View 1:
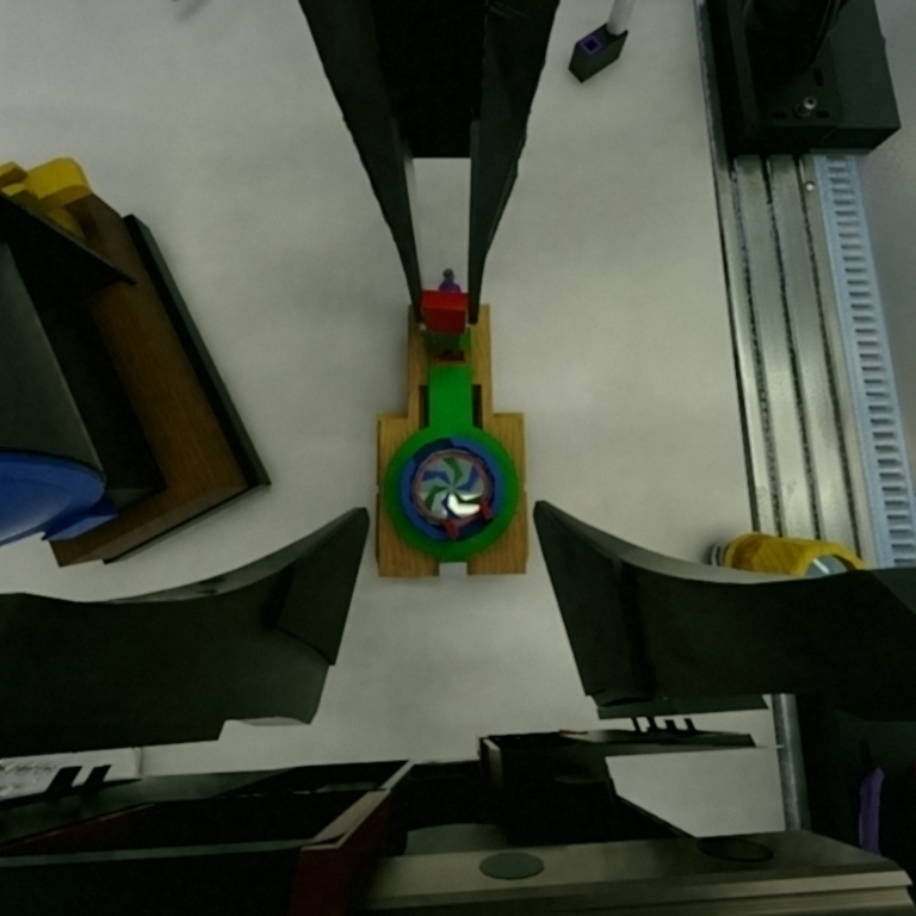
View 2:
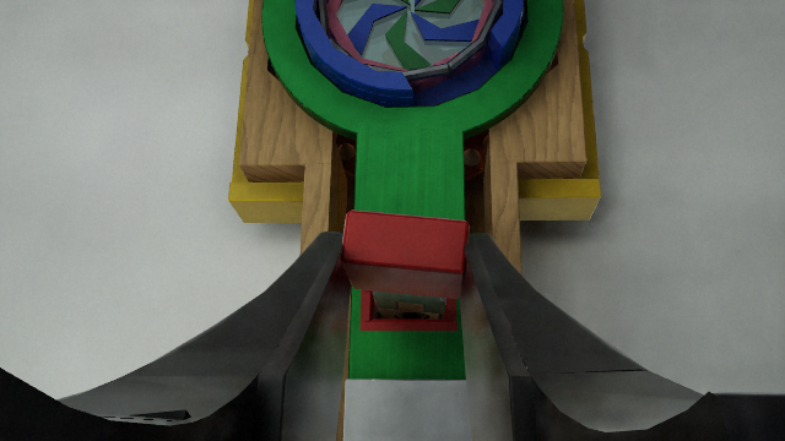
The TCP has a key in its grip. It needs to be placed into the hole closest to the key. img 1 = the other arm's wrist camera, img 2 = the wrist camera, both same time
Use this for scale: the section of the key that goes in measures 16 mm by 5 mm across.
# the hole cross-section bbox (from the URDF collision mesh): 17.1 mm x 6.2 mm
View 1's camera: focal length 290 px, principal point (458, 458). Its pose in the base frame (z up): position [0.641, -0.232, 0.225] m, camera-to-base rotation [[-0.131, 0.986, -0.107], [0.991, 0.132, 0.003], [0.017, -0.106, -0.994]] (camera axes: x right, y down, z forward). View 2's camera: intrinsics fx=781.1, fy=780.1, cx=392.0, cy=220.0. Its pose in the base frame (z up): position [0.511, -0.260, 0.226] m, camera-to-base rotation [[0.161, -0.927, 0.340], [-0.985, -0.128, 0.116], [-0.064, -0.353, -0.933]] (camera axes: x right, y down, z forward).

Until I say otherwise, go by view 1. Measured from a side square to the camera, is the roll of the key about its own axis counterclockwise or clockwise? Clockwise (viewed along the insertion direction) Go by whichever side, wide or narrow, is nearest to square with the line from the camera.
clockwise
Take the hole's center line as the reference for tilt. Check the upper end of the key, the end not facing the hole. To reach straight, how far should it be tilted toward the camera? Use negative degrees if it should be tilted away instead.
2.4°
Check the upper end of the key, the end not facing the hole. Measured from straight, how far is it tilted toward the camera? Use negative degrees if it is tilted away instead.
-2.4°
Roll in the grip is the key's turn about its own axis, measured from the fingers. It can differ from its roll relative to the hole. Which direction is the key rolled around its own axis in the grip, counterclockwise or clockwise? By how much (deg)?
clockwise, 5.2°
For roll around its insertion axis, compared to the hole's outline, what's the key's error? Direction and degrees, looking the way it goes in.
Clockwise 5.9°
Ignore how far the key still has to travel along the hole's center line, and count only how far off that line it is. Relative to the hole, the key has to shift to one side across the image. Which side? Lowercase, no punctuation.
right
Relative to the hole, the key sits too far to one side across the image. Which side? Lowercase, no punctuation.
left
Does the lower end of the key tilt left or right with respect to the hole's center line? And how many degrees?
right, 1.0°
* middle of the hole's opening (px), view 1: (449, 356)
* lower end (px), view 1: (448, 354)
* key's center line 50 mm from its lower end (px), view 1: (444, 302)
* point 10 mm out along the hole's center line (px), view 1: (449, 348)
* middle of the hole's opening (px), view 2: (408, 306)
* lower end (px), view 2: (411, 303)
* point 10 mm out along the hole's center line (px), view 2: (406, 295)
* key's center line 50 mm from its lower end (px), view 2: (405, 243)
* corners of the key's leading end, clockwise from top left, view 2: (382, 293), (442, 300), (441, 314), (380, 307)
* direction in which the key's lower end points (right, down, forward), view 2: [0.05, 0.31, 0.95]
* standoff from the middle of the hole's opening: 2.2 mm
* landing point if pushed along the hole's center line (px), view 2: (412, 306)
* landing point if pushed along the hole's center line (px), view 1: (448, 356)
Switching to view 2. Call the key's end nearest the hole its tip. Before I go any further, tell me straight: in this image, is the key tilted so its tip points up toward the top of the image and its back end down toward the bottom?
Yes
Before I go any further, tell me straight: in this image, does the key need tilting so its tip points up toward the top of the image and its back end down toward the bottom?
No
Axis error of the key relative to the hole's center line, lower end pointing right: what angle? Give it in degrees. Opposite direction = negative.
-1.0
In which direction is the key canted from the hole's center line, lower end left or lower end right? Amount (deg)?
left, 1.0°
